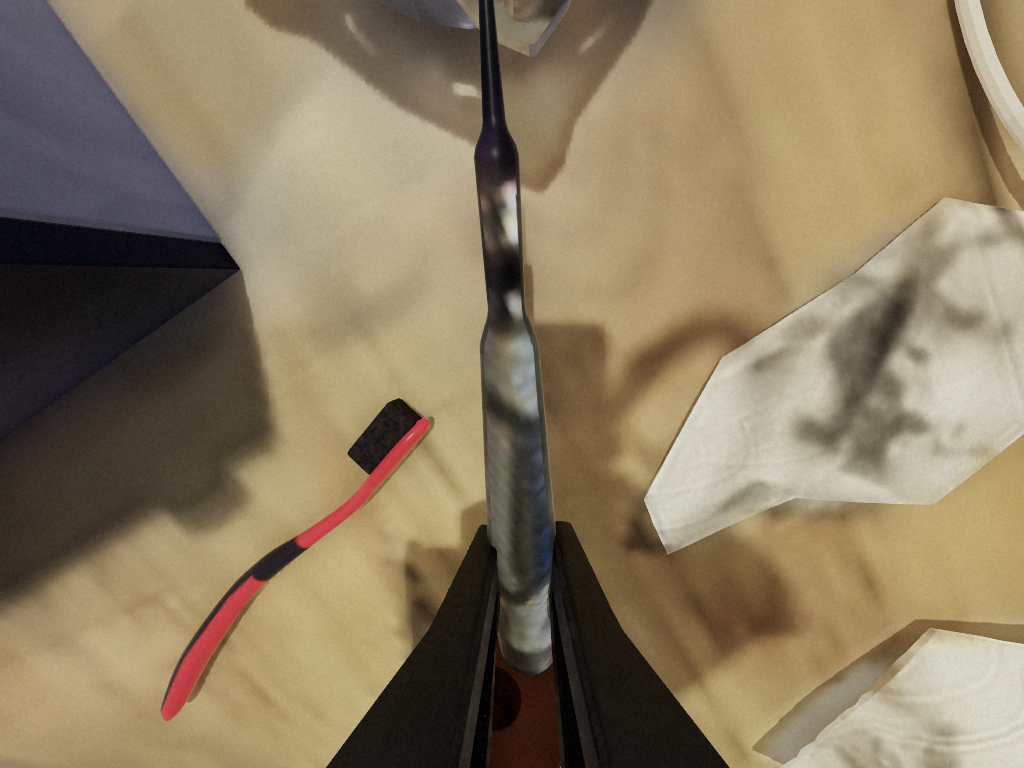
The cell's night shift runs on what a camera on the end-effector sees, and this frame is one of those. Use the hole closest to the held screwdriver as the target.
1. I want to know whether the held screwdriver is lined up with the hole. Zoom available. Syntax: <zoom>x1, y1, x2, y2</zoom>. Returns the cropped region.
<zoom>370, 368, 770, 768</zoom>
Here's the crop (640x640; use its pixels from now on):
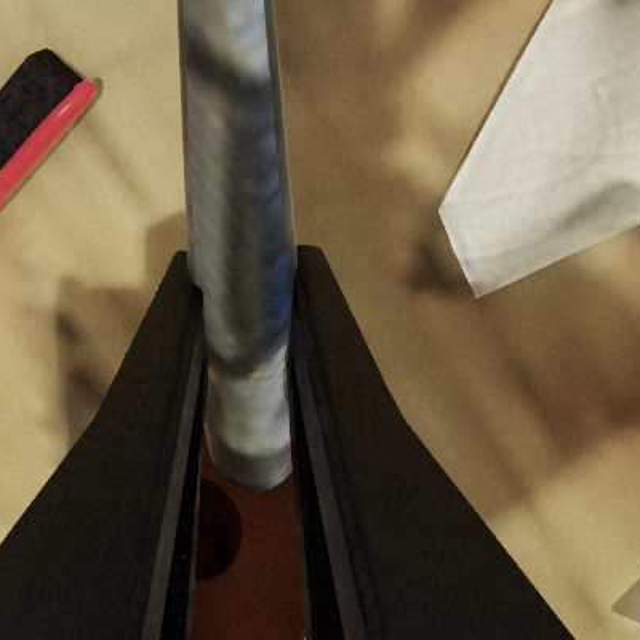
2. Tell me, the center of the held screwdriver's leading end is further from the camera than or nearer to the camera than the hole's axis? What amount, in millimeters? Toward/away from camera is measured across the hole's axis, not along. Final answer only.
nearer, 1 mm
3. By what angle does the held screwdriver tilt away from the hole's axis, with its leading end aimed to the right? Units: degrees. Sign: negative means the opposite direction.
10.3
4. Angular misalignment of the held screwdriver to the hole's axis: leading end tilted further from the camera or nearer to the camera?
further
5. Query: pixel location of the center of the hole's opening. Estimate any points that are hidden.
x=193, y=524
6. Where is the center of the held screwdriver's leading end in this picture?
x=254, y=439
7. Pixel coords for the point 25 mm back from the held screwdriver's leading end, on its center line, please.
x=248, y=353
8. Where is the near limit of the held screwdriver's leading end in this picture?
x=246, y=491
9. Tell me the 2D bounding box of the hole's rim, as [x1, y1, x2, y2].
[144, 476, 241, 580]
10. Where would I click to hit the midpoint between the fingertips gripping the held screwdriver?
x=247, y=270
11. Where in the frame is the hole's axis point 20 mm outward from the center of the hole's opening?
x=211, y=446
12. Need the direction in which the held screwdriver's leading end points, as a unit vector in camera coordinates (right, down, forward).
[0.06, 0.88, 0.47]
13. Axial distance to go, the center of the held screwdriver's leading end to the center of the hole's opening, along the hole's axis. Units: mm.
26 mm
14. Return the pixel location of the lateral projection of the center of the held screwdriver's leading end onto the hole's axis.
x=216, y=421
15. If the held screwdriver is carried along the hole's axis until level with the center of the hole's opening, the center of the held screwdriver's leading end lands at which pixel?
x=228, y=542
